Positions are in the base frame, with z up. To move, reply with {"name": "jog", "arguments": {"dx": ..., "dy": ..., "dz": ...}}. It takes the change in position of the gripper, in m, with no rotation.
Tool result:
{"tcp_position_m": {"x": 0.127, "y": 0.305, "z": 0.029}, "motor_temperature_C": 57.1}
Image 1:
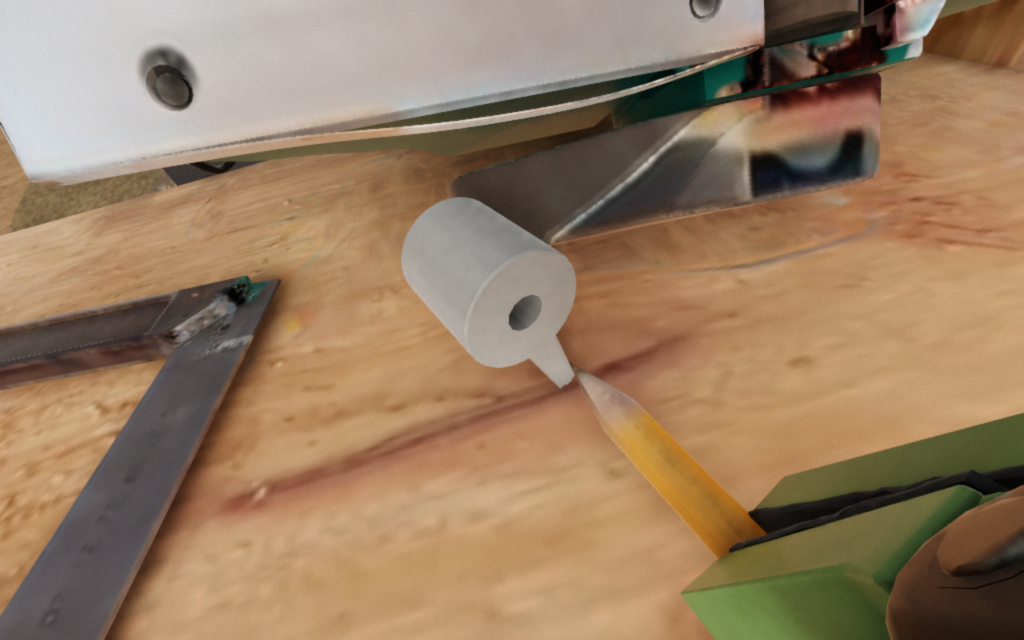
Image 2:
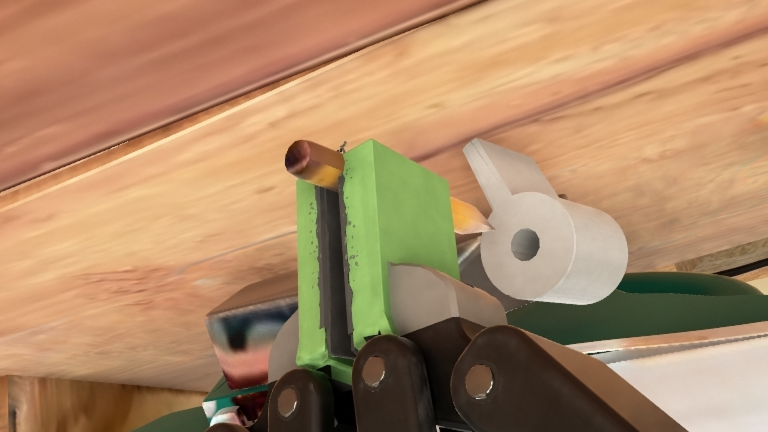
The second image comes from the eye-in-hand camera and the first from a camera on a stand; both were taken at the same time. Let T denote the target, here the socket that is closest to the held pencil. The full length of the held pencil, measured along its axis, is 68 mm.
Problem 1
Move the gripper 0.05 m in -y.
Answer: {"name": "jog", "arguments": {"dx": 0.000, "dy": -0.050, "dz": 0.000}}
